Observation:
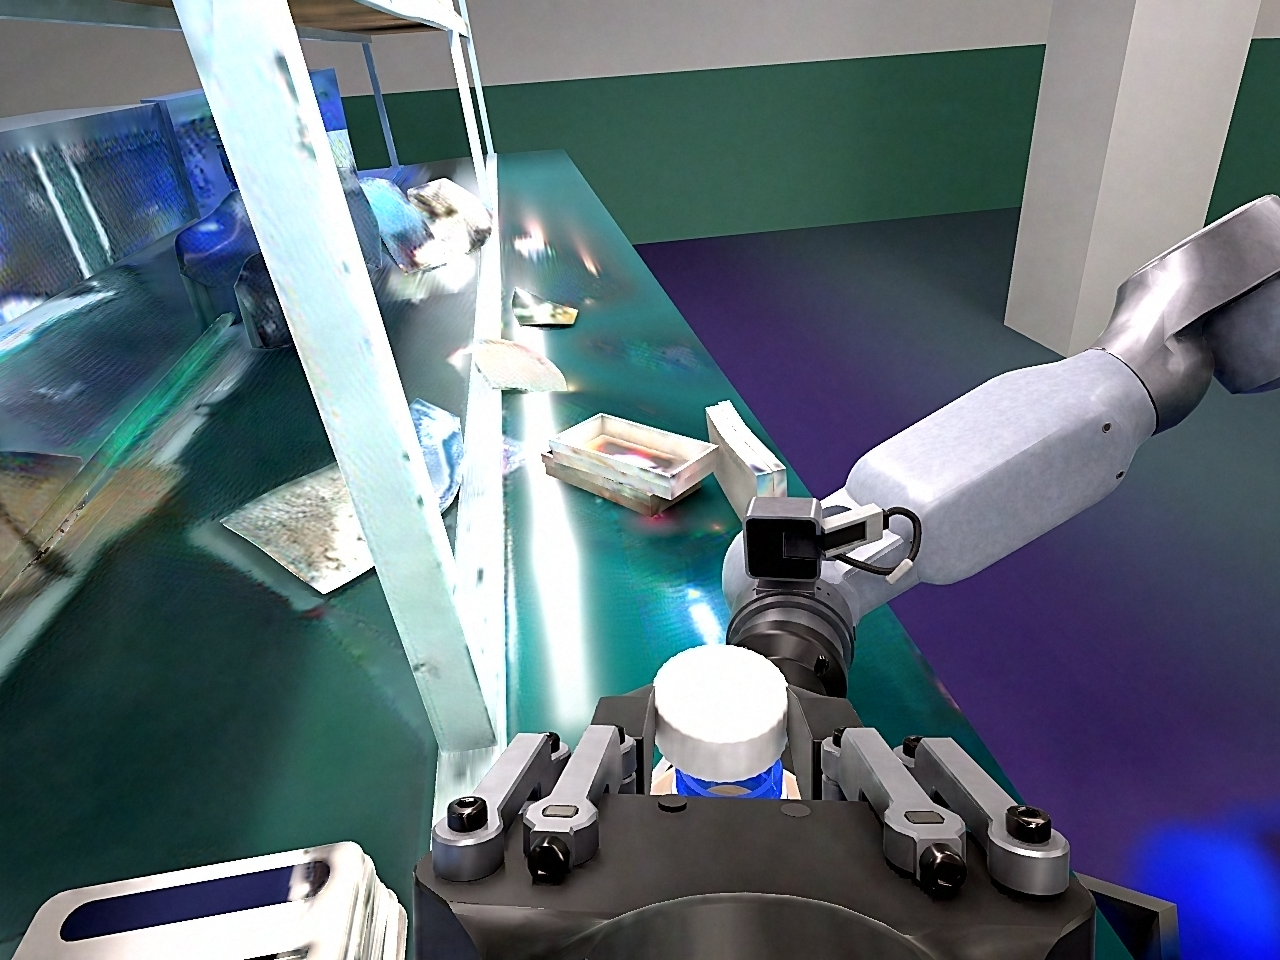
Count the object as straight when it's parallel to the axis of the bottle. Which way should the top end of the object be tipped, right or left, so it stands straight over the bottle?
It should be tipped left.
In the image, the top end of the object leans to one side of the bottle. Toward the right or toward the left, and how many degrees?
Toward the right, 2°
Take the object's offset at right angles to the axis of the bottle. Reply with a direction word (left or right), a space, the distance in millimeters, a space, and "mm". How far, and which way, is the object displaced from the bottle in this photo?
left 2.3 mm
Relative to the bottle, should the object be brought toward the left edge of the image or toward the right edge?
It should be brought toward the right edge.
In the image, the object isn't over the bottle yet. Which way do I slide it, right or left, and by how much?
Right, 2.3 mm
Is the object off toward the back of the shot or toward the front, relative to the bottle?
Toward the front
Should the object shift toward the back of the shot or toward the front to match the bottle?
Toward the back
